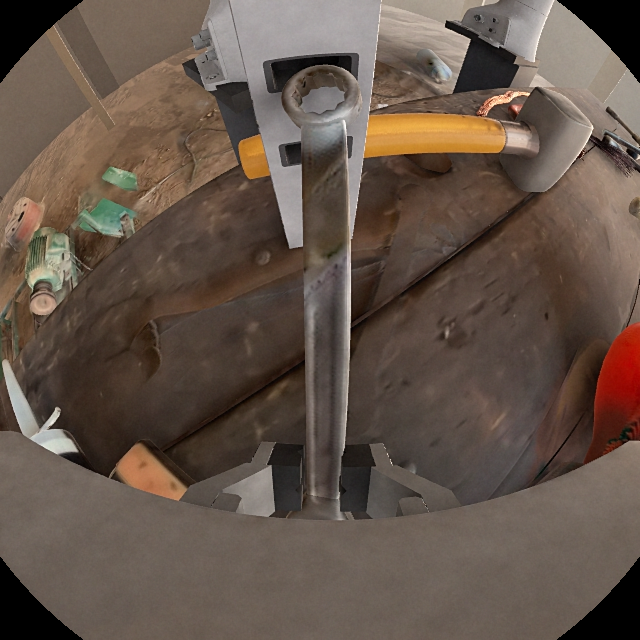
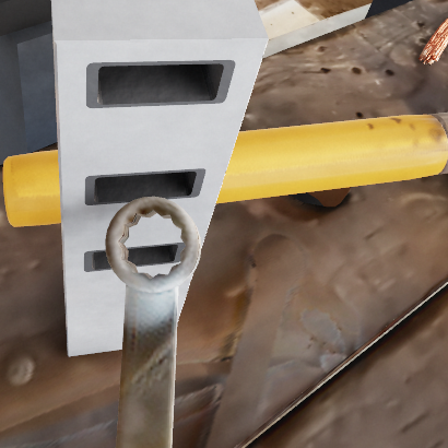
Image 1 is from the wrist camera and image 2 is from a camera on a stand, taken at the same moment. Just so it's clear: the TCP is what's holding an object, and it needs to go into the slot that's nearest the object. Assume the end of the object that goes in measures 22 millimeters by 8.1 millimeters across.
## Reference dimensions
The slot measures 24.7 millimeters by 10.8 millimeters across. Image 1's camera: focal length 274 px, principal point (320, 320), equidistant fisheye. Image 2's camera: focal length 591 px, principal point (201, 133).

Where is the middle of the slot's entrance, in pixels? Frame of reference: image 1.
(312, 71)

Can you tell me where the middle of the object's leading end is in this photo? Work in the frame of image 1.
(320, 71)

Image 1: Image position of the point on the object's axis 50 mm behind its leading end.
(321, 226)

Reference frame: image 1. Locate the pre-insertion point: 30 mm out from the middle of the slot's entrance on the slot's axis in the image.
(331, 116)

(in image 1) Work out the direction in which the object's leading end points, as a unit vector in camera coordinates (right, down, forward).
[0.00, -0.98, -0.21]

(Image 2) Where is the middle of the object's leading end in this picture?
(155, 198)

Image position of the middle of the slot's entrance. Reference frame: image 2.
(145, 187)

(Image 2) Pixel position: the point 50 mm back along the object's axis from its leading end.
(138, 423)

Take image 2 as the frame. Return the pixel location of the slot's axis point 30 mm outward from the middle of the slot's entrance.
(163, 302)

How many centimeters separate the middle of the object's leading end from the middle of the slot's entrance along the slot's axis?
0.45 cm

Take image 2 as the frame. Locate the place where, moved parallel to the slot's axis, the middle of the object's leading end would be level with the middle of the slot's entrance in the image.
(153, 182)

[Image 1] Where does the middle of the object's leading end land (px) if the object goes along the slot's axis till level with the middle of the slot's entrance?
(318, 66)

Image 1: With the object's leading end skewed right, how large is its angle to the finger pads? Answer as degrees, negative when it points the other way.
0

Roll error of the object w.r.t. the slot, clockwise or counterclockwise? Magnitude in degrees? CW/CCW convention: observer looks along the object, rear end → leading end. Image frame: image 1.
counterclockwise, 15°

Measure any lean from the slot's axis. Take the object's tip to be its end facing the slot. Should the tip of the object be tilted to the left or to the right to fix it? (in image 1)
The tip should be tilted to the left.

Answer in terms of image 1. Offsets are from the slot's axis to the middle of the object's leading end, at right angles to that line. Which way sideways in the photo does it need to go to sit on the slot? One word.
left

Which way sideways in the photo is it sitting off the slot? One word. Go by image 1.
right

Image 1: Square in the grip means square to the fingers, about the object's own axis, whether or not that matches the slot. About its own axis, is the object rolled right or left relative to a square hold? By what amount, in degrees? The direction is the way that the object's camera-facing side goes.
left, 12°

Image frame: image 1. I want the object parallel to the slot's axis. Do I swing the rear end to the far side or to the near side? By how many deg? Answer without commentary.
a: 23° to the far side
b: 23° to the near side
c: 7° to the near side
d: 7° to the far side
b

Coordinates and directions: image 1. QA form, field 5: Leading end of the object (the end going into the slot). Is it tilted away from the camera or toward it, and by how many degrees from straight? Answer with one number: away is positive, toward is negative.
-23°

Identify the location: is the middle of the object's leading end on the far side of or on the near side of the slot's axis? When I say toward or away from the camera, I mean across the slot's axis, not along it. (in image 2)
near side

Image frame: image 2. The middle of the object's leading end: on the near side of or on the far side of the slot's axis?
near side

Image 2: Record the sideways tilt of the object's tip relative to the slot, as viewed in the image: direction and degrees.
Right, 14°
